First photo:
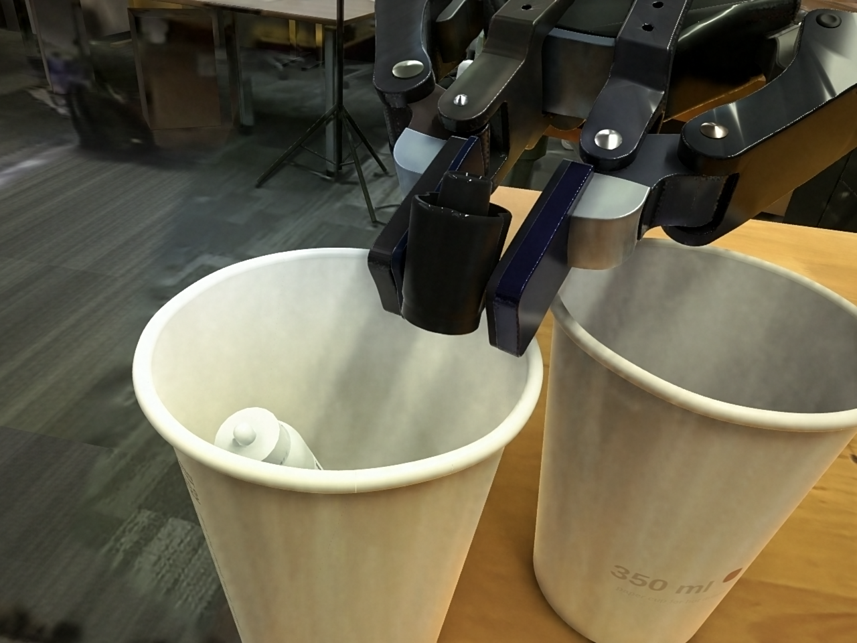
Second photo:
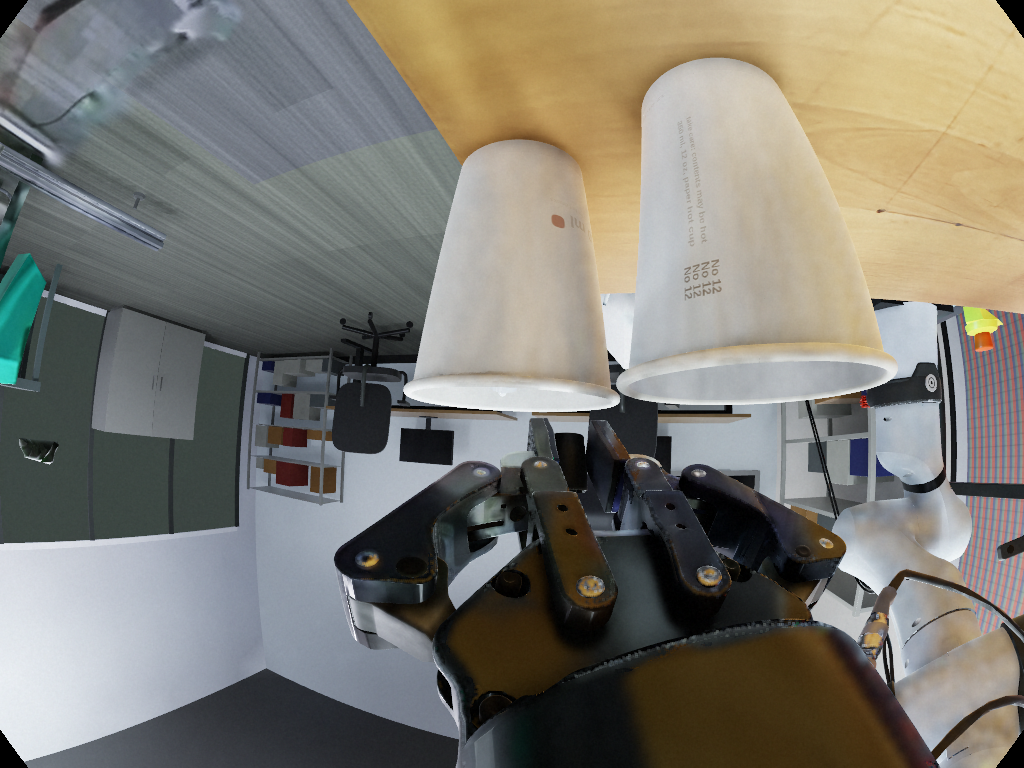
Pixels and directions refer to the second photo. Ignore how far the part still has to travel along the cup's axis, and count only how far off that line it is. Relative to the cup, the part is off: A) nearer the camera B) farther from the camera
B
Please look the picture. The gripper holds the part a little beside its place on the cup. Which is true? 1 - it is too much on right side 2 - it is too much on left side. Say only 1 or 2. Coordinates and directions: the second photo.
1
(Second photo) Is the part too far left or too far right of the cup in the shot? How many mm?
Right, 22.8 mm
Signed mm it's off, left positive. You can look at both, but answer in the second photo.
-22.8 mm
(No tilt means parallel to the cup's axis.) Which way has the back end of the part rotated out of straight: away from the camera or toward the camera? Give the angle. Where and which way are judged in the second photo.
Toward the camera, 11.8°
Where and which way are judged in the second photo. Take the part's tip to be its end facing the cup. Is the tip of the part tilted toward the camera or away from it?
away
